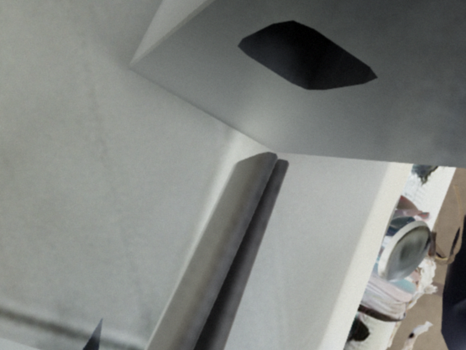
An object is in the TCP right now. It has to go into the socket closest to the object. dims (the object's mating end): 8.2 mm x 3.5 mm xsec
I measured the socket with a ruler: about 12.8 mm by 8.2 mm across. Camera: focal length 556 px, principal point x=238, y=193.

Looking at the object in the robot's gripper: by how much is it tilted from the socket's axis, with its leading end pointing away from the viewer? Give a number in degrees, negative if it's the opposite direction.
13
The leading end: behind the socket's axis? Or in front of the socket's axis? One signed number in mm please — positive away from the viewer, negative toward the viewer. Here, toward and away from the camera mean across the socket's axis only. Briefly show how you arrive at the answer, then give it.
Leading end at x=260, y=164, socket at x=300, y=60
Gap along the axis ≈ 7.6 mm
Pushed straight in, it lands at x=296, y=90
Its miss has a component of 28.5 px away from the viewer
Scale that way ≈ 3.47 px/mm
Offset = 28.5 / 3.47 = 8.2 mm
Answer: 8.2
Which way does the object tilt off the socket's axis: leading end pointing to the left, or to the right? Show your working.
Leading end at x=260, y=164
10 mm back along its center line: x=217, y=266
If it were straight, that would be at x=210, y=263
The difference has a component of 7.1 px to the right
At about 11.43 px/mm, that's 7.1 / 11.43 = 0.6 mm
Its back end leans asin(0.6 / 10) = 3° that way, so its leading end points to the left
Answer: left
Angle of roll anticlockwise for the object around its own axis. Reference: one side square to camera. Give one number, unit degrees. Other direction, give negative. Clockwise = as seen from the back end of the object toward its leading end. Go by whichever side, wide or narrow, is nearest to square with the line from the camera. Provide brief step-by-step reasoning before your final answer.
Across its leading end, its midline runs from x=247, y=157 to x=271, y=171
Square to the camera, that would run from x=246, y=158 to x=273, y=169
So it's rolled about 21° clockwise
Answer: -21
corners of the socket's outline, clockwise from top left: x=230, y=44, x=292, y=14, x=389, y=79, x=306, y=92
